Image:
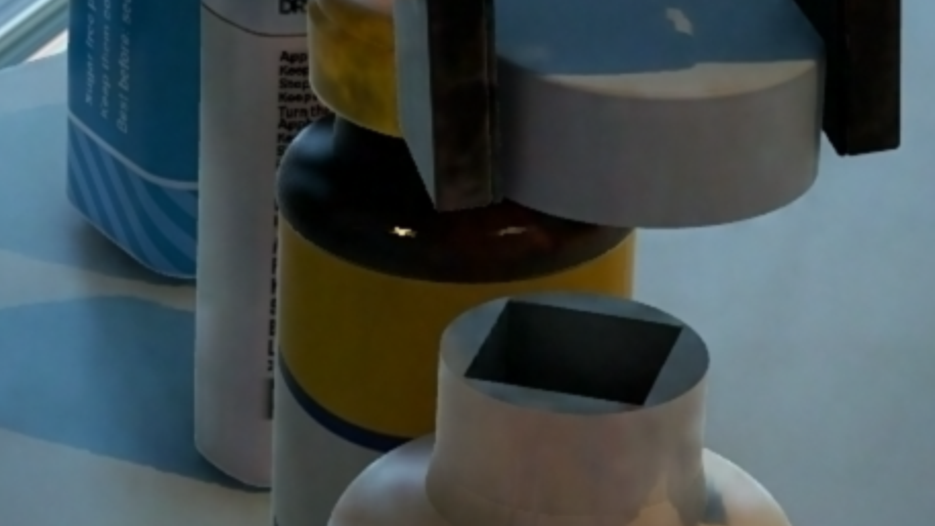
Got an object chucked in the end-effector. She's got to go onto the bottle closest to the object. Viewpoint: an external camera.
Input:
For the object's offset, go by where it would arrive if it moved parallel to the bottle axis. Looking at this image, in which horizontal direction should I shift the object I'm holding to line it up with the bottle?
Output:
To the left.
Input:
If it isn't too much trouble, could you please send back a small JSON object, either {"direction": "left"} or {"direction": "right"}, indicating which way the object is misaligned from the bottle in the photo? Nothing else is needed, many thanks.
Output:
{"direction": "right"}
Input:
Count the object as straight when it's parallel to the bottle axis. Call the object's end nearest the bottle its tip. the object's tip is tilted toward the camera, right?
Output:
yes
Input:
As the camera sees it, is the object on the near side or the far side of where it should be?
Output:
the near side
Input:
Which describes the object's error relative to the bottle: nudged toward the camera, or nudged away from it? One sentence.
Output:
It's nudged toward the camera.
